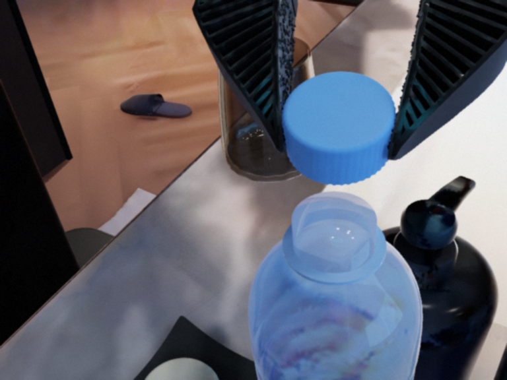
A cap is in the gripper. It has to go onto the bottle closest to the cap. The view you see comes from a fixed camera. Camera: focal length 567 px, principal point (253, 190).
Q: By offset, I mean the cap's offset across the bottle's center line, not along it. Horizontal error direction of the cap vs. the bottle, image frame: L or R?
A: R

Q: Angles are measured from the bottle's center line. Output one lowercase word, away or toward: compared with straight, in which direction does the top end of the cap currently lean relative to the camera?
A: toward

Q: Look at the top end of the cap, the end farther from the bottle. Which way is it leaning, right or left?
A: Left

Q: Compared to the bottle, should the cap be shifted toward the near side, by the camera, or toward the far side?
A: Toward the near side, 8.7 mm.

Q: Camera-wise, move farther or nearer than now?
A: Nearer
